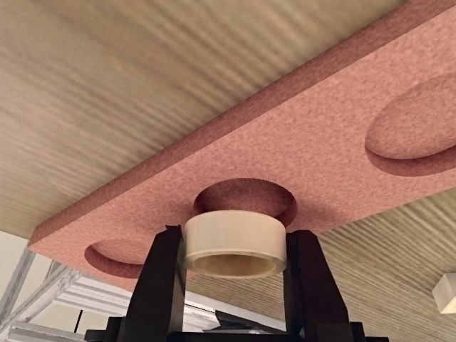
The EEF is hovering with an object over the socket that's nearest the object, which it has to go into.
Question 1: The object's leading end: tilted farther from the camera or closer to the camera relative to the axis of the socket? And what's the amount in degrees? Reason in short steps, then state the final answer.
If it were straight, the object would be seen about 58° from end-on
It's seen about 69° from end-on
Its tail end leans 69 - 58 = 11° farther from the camera, so its leading end points closer to the camera
So: 11 deg closer
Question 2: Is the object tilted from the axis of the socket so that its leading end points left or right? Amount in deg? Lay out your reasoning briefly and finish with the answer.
Leading end at (234,229)
10 mm back along its center line: (234,253)
If it were straight, that would be at (234,251)
The difference has a component of 0.6 px left
At about 2.57 px/mm, that's 0.6 / 2.57 = 0.2 mm
Its tail end leans asin(0.2 / 10) = 1° that way, so its leading end points right
So: 1 deg right
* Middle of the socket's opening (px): (245,211)
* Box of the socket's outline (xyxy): [192, 178, 297, 238]
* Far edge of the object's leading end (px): (235,245)
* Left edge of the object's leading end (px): (185,228)
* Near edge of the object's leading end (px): (233,208)
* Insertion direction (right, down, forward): [0.01, -0.75, 0.66]
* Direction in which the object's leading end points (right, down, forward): [0.03, -0.86, 0.50]
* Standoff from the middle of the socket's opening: 9.4 mm
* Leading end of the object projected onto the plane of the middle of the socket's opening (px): (234,210)
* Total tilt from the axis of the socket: 12 deg
